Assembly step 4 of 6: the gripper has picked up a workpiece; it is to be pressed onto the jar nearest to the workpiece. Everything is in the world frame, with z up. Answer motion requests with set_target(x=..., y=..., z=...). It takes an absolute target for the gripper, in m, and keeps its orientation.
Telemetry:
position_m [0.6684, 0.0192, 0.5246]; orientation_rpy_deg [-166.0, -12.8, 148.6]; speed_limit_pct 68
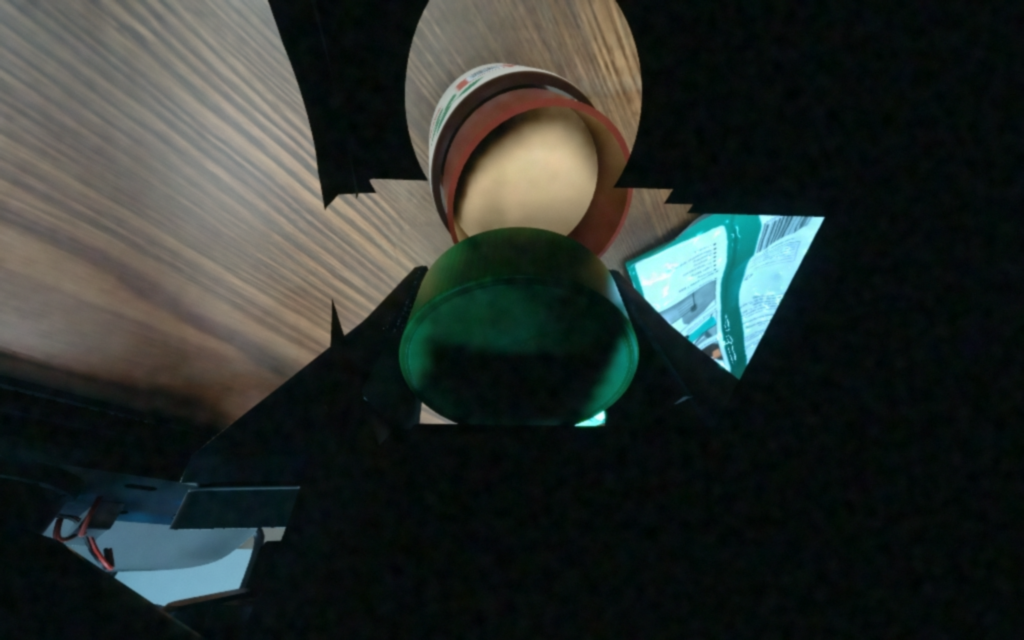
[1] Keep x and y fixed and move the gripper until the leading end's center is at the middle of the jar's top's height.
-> set_target(x=0.6684, y=0.0192, z=0.5120)

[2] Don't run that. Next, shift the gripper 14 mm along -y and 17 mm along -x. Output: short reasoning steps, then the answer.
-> Now at [0.6684, 0.0192, 0.5246]
Move by [-0.0170, -0.0140, 0.0000]
x: 0.6684 - 0.0170 = 0.6514
y: 0.0192 - 0.0140 = 0.0052
z: 0.5246 + 0.0000 = 0.5246
Answer: set_target(x=0.6514, y=0.0052, z=0.5246)
